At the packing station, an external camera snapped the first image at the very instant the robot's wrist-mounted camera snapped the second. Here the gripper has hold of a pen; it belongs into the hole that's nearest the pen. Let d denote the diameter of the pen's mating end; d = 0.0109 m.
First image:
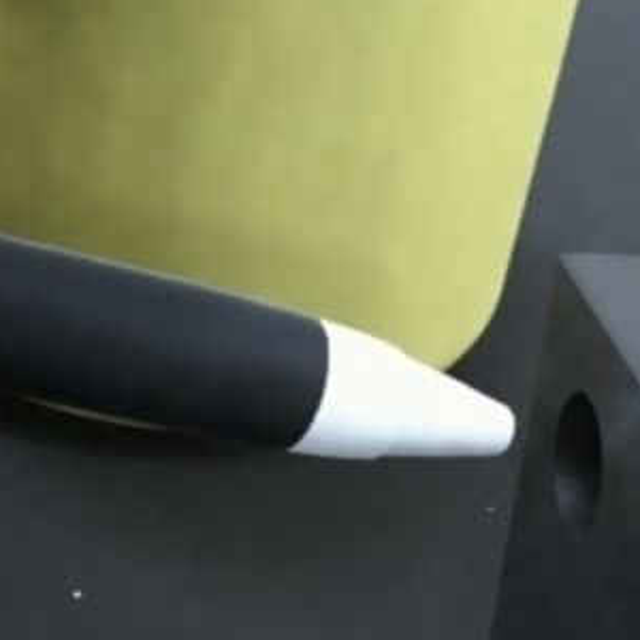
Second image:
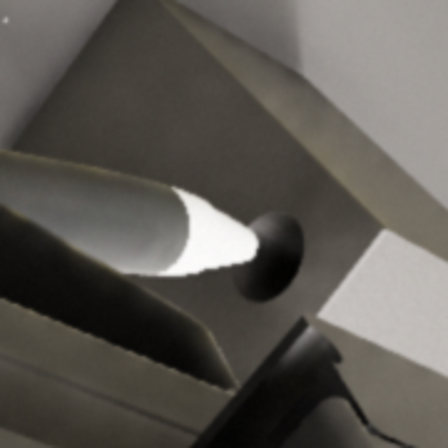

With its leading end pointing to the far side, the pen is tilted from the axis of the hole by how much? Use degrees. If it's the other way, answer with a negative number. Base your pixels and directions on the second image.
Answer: 14.2
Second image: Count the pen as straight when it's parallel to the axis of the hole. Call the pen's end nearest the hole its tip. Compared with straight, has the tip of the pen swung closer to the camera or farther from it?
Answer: farther
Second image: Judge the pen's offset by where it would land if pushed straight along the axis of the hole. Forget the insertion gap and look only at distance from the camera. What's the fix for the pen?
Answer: Move it away from the camera.
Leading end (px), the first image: (503, 431)
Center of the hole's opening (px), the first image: (577, 464)
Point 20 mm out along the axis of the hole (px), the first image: (334, 465)
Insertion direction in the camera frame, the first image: [0.92, 0.03, 0.39]
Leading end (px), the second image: (245, 245)
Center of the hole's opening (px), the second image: (267, 256)
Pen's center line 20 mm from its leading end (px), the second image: (144, 227)
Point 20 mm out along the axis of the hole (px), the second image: (155, 200)
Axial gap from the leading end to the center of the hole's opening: 0.65 cm
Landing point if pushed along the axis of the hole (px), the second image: (280, 263)
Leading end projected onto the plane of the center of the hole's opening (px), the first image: (580, 432)
